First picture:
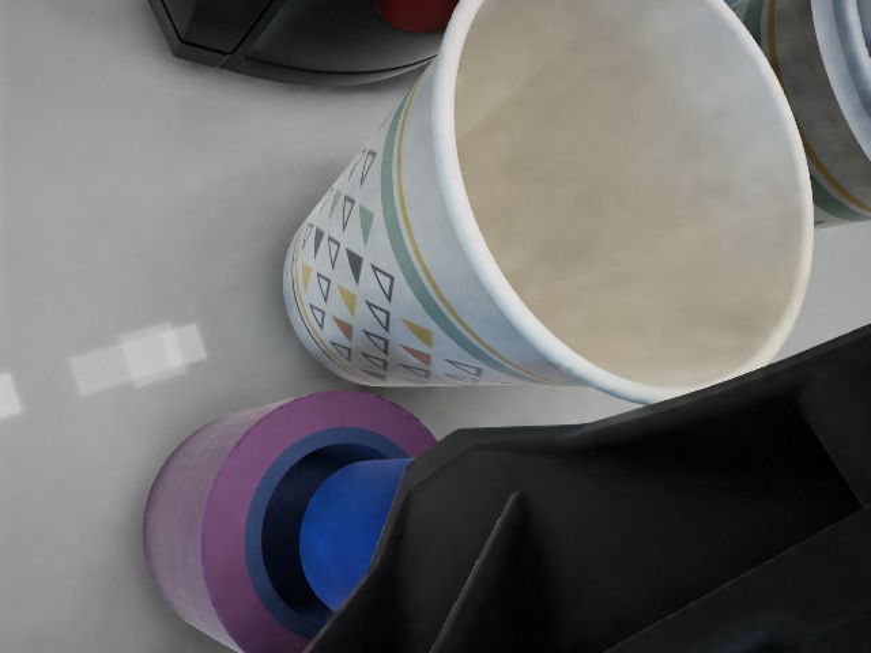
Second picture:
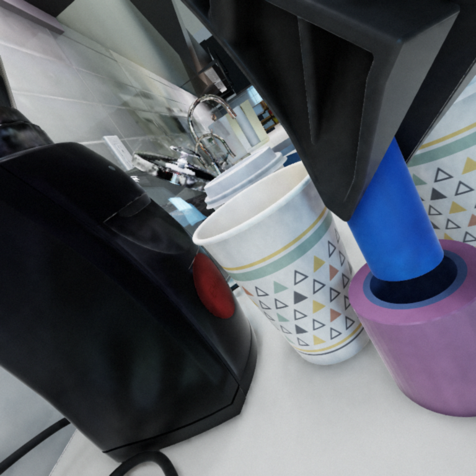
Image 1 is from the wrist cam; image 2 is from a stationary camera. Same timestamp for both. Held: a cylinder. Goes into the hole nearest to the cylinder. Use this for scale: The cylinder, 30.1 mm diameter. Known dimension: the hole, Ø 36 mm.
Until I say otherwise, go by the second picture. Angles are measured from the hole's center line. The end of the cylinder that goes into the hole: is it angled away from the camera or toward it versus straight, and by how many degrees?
Toward the camera, 4°

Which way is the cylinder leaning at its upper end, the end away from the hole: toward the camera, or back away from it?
Back away from it

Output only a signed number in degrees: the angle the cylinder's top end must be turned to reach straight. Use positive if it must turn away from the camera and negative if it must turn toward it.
-4

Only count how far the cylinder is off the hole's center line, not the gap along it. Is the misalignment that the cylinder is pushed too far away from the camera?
Yes

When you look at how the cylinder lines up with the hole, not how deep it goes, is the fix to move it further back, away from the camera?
No

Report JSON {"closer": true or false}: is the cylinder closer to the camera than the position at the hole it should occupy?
{"closer": false}

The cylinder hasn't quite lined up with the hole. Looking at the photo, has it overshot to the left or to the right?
It has overshot to the right.

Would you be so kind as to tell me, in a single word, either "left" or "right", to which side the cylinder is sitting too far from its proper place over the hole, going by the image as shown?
right
